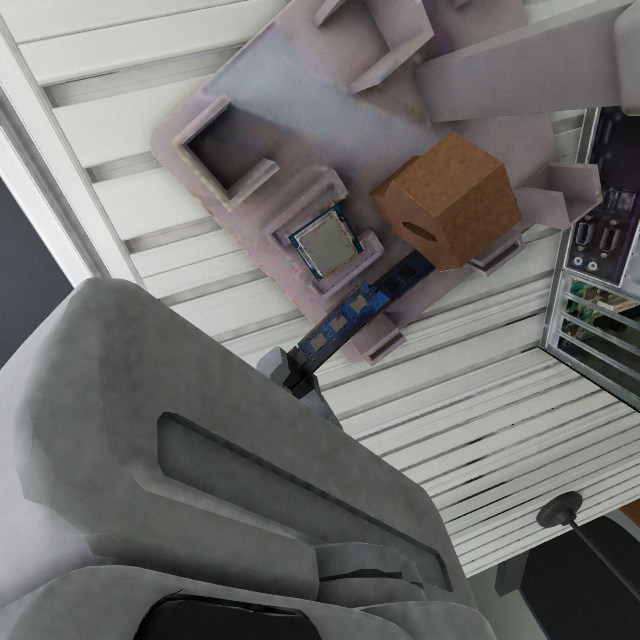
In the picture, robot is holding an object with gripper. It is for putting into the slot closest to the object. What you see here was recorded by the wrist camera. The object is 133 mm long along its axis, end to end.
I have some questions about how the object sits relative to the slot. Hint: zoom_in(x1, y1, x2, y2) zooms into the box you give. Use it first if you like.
zoom_in(250, 140, 510, 400)
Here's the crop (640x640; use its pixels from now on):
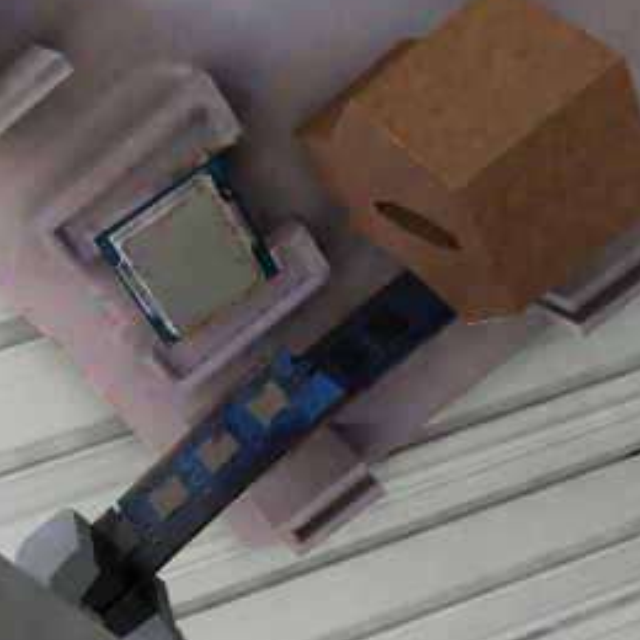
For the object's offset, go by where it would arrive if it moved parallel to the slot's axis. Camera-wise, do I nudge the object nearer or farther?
farther
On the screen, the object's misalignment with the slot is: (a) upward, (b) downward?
(b) downward
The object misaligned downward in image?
Yes
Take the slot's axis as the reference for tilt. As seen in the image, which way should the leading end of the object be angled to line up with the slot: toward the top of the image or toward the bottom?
bottom
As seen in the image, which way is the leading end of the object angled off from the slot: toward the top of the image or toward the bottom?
top
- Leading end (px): x=312, y=367
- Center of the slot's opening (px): x=414, y=223
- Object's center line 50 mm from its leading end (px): x=146, y=523
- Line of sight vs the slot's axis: 74 degrees
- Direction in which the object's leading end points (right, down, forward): [0.72, -0.69, -0.09]
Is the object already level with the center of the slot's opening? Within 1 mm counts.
No
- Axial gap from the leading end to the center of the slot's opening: 3.83 cm
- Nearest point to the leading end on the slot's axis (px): x=279, y=332
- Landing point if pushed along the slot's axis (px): x=454, y=253
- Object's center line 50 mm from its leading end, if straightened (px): x=134, y=509
